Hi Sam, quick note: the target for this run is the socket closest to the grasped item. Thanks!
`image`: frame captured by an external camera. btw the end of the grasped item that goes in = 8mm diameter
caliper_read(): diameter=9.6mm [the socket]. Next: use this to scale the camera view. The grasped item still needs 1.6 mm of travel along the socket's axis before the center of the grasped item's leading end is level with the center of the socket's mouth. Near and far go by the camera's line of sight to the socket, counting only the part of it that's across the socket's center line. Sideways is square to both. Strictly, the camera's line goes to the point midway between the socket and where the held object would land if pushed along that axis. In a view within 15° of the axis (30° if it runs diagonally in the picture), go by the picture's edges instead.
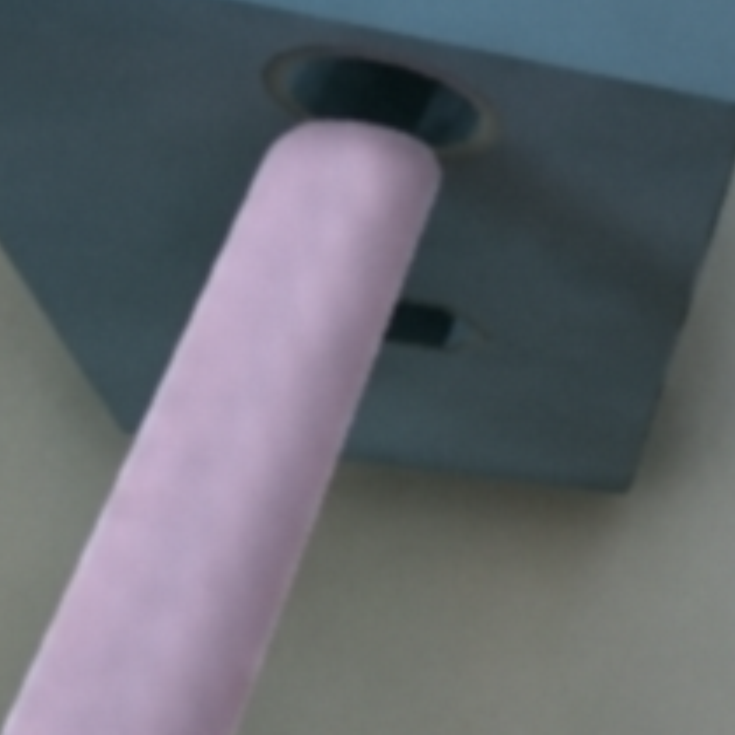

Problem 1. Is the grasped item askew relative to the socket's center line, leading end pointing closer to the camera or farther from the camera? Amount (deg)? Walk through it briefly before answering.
If it were straight, the grasped item would be seen about 67° from end-on
It's seen about 77° from end-on
Its rear end leans 77 - 67 = 10° farther from the camera, so its leading end points closer to the camera
=> 10 degrees closer

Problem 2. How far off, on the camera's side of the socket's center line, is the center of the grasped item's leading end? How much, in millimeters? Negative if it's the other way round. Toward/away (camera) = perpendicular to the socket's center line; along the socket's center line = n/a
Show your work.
Leading end at [369, 135], socket at [385, 104]
Gap along the axis ≈ 1.6 mm
Pushed straight in, it lands at [383, 107]
Its miss has a component of 3.5 px farther from the camera
Scale that way ≈ 8.34 px/mm
Offset = 3.5 / 8.34 = 0.4 mm
=> -0.4

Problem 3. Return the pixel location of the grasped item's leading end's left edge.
[284, 118]

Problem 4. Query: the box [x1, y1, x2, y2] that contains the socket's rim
[284, 56, 481, 147]

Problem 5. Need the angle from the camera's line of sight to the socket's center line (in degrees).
66

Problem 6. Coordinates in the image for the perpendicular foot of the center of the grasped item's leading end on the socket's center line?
[371, 132]
